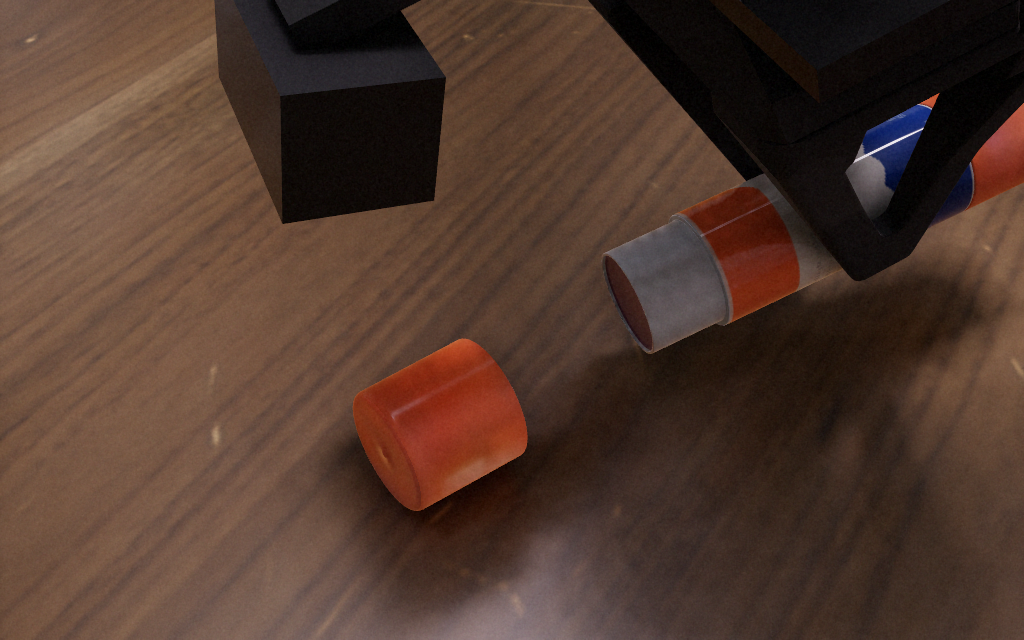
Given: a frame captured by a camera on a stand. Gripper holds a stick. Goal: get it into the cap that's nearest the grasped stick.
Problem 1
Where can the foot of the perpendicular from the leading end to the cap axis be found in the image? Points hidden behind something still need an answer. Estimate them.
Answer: (625, 323)
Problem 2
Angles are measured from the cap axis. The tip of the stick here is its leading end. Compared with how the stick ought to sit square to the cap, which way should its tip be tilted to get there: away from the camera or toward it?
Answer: Toward it
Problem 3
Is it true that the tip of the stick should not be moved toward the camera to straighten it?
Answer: No
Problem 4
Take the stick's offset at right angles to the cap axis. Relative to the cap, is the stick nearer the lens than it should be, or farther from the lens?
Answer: Nearer
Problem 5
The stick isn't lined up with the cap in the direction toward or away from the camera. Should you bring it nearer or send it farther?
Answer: Farther
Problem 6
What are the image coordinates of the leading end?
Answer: (626, 303)
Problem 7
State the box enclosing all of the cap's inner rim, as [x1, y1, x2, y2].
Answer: [454, 342, 525, 451]
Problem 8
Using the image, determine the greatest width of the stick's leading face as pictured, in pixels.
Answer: 111 px
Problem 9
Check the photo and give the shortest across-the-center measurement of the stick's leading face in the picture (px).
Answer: 25 px
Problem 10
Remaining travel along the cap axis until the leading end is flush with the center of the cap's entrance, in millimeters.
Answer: 37.1 mm
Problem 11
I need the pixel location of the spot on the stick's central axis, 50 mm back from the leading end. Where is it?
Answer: (825, 210)
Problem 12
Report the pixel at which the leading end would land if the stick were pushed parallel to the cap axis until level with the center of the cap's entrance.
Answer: (487, 377)
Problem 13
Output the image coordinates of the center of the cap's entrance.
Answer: (488, 397)
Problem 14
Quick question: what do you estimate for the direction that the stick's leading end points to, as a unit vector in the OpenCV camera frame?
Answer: [-0.90, 0.42, -0.13]
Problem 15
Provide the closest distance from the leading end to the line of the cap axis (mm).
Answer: 5.9 mm
